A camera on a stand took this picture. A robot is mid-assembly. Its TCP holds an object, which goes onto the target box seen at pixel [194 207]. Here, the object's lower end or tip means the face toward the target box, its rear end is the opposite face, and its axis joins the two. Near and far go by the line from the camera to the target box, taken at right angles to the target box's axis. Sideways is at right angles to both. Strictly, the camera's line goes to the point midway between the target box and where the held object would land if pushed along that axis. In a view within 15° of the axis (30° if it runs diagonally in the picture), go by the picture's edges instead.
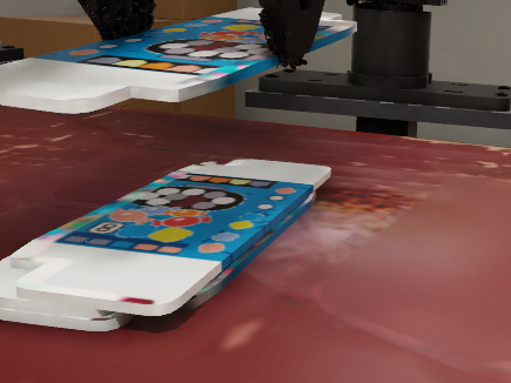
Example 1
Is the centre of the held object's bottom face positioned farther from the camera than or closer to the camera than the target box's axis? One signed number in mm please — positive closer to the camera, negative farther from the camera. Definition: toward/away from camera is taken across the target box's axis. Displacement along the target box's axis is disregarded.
12
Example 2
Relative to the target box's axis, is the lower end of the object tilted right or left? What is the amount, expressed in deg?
4° right
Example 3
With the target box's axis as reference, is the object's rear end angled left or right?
Left
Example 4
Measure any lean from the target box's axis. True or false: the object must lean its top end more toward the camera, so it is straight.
False
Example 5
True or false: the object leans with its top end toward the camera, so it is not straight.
True
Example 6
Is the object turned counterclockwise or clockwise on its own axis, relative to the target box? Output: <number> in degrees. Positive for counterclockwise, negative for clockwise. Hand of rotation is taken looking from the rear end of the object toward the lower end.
-9
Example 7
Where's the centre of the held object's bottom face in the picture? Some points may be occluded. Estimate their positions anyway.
[212, 50]
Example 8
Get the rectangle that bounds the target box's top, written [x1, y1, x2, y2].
[9, 160, 329, 304]
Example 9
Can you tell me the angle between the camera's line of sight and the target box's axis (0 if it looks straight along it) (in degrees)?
71
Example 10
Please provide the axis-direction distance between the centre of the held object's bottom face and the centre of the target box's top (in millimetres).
57
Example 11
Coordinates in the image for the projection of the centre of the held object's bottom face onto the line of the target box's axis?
[190, 45]
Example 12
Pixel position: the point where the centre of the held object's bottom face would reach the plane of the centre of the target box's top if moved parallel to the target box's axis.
[215, 218]
